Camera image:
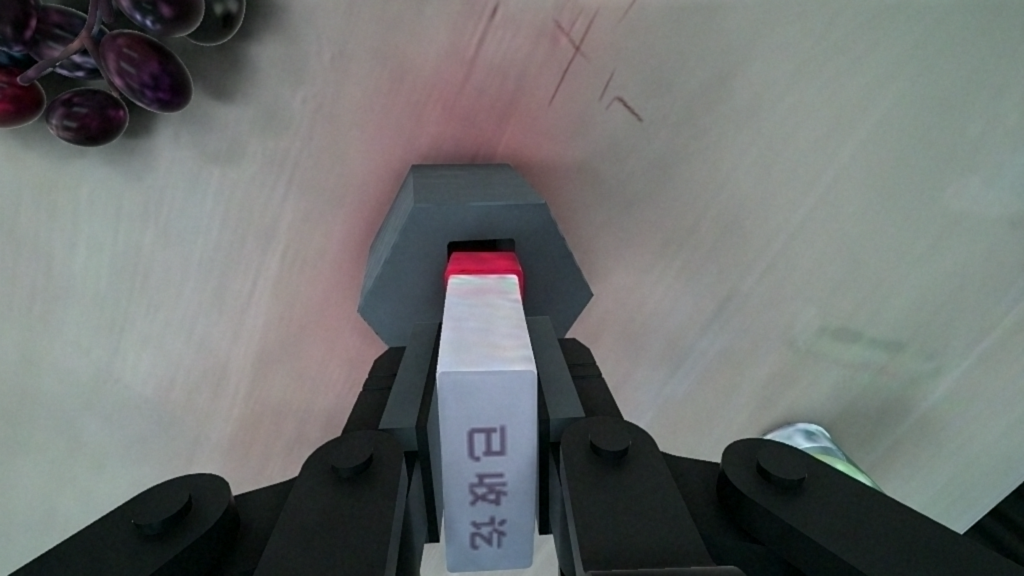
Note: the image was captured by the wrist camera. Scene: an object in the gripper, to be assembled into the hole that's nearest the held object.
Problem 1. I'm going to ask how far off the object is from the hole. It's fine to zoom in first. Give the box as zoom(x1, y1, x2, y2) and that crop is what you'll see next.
zoom(260, 26, 810, 576)
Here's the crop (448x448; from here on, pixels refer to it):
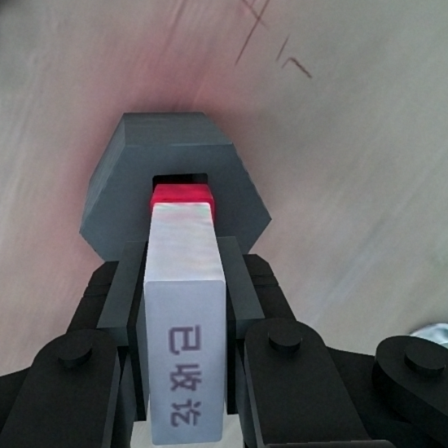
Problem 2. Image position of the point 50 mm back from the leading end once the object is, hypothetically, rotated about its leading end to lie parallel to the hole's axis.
(216,350)
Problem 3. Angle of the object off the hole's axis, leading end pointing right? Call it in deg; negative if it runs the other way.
+5.1
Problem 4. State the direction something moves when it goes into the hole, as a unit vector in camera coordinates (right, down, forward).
[-0.20, -0.44, 0.88]
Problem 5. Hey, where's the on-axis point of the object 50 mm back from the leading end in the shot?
(184,318)
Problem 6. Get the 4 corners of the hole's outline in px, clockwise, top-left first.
(152,175), (208,172), (204,270), (155,274)
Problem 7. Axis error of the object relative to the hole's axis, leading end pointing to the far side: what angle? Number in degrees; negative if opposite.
+12.2
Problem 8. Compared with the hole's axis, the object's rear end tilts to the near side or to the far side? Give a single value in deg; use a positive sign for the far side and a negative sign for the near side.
-12.2
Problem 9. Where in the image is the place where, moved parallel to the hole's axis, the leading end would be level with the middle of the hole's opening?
(180,231)
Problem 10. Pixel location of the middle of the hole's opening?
(180,226)
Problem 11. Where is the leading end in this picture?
(182,238)
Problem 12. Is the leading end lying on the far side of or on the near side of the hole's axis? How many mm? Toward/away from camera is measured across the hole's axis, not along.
far side, 1.9 mm
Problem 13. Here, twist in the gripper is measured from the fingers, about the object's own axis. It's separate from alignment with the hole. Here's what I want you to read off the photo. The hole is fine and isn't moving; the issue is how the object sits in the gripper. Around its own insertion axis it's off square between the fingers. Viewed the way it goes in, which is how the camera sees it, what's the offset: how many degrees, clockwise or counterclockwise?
2.4 degrees clockwise
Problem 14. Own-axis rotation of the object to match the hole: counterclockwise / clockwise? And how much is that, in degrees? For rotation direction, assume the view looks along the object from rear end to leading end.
counterclockwise, 0.5°
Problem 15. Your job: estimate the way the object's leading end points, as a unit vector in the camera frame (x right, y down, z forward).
[-0.07, -0.27, 0.96]
